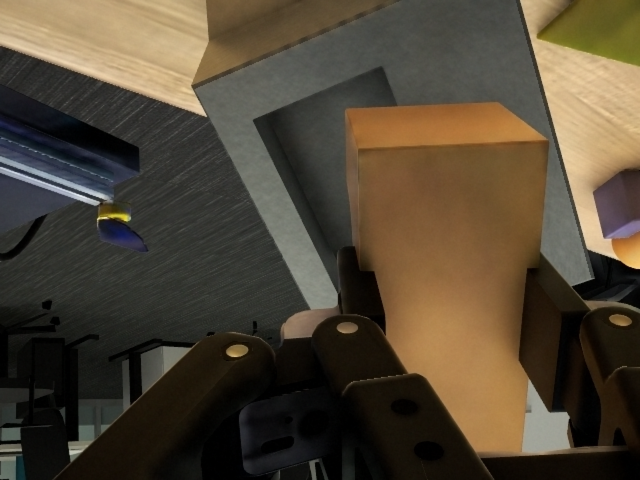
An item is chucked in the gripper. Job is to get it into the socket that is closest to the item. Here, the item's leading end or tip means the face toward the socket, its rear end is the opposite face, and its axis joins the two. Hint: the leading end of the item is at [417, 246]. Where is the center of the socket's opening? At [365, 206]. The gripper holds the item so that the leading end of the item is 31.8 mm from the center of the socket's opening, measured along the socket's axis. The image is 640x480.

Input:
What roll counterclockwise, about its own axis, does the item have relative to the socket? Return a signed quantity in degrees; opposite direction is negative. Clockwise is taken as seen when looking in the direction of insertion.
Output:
-21
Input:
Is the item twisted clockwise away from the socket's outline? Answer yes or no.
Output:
Yes
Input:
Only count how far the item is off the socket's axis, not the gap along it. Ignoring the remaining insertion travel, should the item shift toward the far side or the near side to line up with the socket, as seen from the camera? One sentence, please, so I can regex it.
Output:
It should shift toward the far side.
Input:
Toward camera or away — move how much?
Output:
2.0 mm away from the camera.
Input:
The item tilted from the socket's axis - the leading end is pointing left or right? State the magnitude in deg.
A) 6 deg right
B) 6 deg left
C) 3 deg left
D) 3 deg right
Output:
C
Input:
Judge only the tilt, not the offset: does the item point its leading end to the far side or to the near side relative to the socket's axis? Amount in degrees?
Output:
far side, 8 deg
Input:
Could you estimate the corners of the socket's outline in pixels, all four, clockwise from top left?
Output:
[251, 119], [382, 65], [465, 282], [351, 321]
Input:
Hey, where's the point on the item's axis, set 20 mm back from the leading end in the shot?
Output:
[431, 279]
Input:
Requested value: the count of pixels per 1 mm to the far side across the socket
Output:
2.9
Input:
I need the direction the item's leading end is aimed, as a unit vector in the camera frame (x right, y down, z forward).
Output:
[-0.04, -0.38, 0.92]
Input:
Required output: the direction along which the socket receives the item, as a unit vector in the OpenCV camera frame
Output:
[-0.02, -0.51, 0.86]
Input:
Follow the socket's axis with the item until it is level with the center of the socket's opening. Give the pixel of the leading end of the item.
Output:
[403, 192]
